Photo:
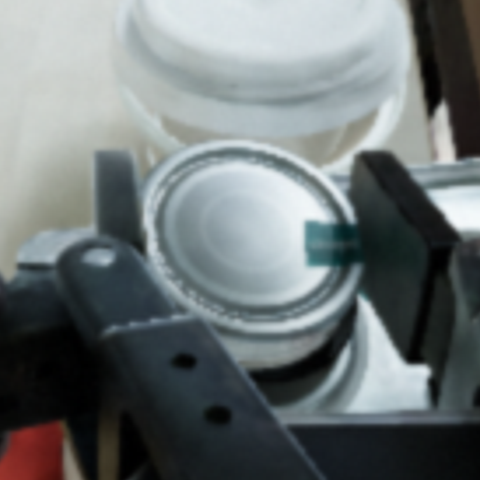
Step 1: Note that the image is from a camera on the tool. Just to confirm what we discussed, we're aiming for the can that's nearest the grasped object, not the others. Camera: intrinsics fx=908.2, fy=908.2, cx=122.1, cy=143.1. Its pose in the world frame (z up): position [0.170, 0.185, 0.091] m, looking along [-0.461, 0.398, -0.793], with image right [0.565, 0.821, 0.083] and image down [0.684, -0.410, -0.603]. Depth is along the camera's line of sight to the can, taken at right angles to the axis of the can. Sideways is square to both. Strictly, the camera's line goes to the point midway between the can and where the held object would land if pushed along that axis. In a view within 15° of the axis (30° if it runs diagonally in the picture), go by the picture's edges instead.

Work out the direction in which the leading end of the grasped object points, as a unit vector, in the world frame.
[0.02, -0.04, -1.00]
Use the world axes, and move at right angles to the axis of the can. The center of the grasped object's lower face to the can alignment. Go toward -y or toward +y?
+y
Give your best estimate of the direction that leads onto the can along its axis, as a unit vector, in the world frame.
[0.00, 0.00, -1.00]
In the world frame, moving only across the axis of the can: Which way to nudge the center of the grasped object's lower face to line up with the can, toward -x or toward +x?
+x
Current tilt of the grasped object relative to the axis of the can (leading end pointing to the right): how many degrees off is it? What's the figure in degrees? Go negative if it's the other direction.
0
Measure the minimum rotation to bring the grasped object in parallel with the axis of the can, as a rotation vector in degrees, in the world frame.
[2, 1, 0]
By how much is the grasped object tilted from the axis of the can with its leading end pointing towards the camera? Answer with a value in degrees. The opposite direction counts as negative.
3
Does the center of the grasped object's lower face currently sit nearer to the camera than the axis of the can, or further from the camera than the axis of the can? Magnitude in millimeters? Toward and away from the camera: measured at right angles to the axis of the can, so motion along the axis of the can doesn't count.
0 mm
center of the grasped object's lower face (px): [234, 267]
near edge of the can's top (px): [225, 374]
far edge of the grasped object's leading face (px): [267, 186]
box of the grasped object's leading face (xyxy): [122, 177, 346, 372]
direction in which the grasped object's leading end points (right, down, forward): [-0.10, 0.63, 0.77]
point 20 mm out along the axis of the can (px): [282, 232]
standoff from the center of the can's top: 3 mm
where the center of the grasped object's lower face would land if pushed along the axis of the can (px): [231, 275]
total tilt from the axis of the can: 3°
